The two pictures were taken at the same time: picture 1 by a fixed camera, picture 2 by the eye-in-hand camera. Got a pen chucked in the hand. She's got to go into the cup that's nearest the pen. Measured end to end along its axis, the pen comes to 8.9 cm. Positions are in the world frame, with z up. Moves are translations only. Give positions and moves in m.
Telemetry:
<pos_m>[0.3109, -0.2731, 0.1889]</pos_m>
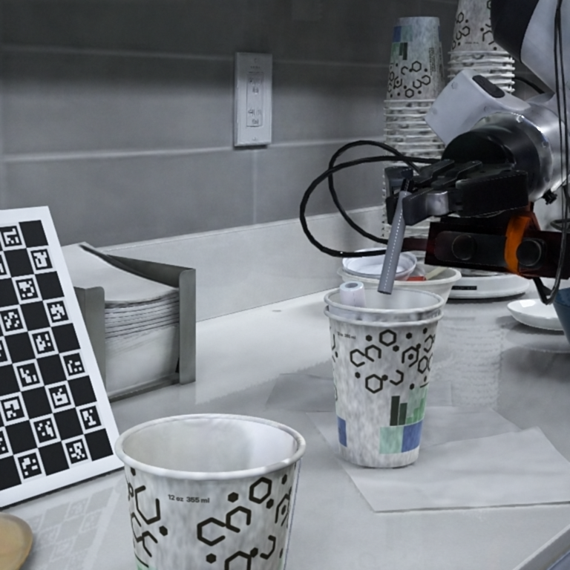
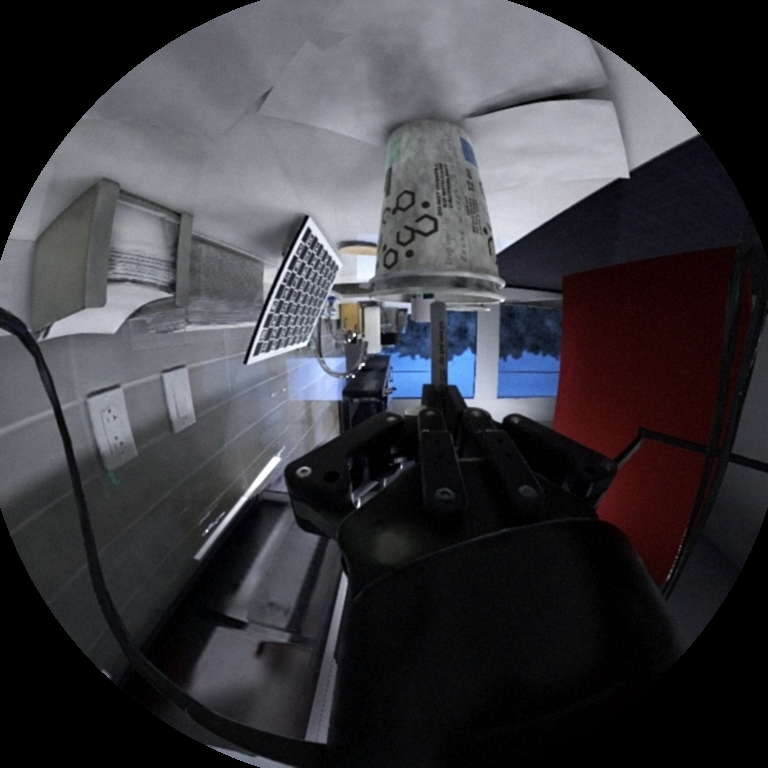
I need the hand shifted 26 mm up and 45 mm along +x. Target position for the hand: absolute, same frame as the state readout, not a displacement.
[0.3559, -0.2731, 0.2149]
